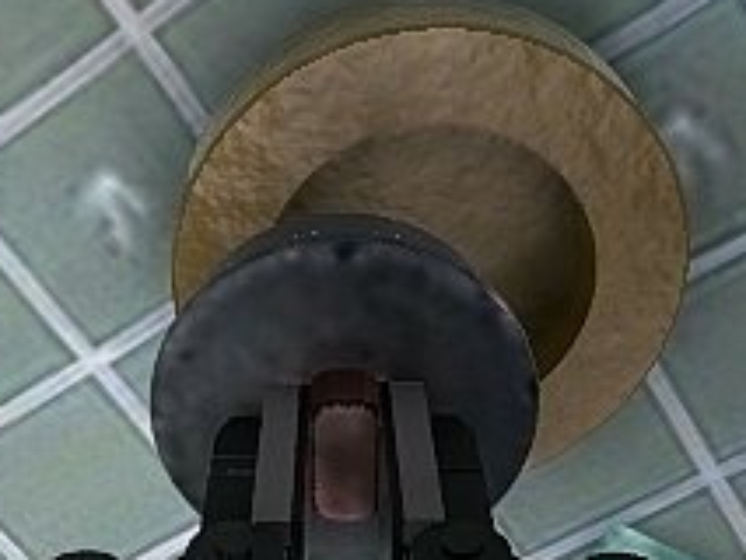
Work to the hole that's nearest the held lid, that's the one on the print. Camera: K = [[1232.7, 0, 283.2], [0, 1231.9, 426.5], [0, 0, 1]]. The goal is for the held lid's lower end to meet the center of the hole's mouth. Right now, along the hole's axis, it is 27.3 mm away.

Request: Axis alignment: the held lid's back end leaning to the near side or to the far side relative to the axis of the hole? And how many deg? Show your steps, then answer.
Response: If it were straight, the held lid would be seen about 30° from end-on
It's seen about 30° from end-on
Its back end leans 30 - 30 = 0°
So: 0°
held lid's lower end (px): (341, 364)
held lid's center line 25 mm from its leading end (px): (344, 446)
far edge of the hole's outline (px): (441, 424)
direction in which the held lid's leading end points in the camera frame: [0.02, -0.54, 0.84]
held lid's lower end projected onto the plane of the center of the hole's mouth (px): (338, 292)
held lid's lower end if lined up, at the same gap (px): (442, 358)
